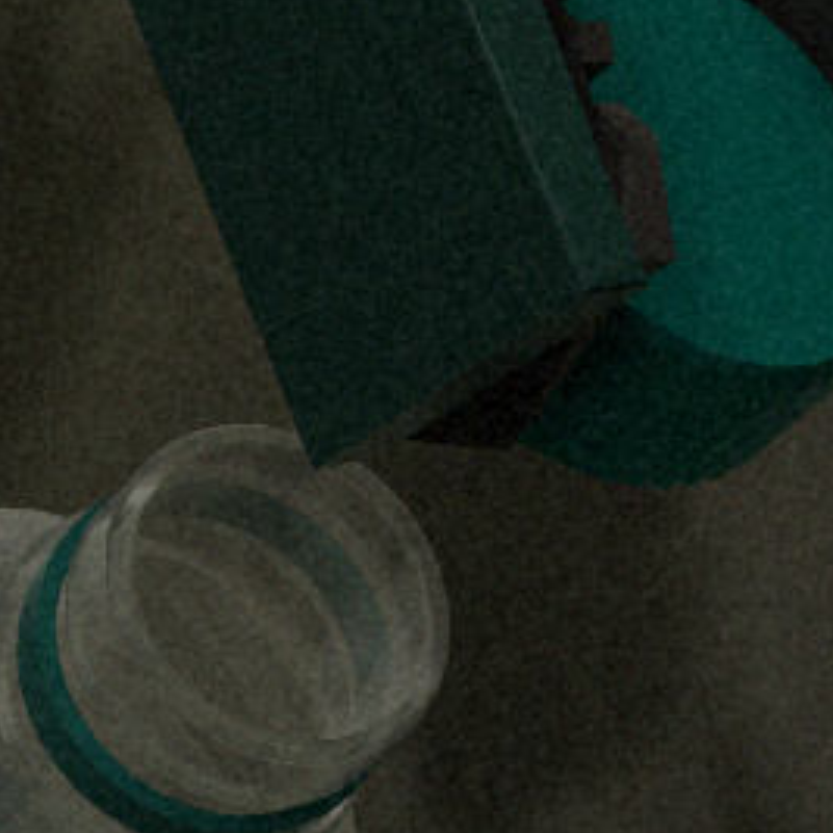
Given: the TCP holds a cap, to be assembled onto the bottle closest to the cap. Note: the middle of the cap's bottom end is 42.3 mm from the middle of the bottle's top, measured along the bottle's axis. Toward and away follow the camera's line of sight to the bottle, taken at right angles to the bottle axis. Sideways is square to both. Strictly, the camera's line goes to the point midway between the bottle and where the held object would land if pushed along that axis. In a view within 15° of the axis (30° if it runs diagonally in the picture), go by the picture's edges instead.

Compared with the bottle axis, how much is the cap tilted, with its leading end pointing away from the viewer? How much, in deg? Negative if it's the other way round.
1

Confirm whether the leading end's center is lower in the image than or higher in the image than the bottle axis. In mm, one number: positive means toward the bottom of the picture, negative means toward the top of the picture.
-1.8

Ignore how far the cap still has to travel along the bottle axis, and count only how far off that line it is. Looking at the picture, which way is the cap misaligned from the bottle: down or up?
Up
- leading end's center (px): x=585, y=255
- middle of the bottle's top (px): x=291, y=583
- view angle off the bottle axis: 38°
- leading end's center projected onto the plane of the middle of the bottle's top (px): x=276, y=563
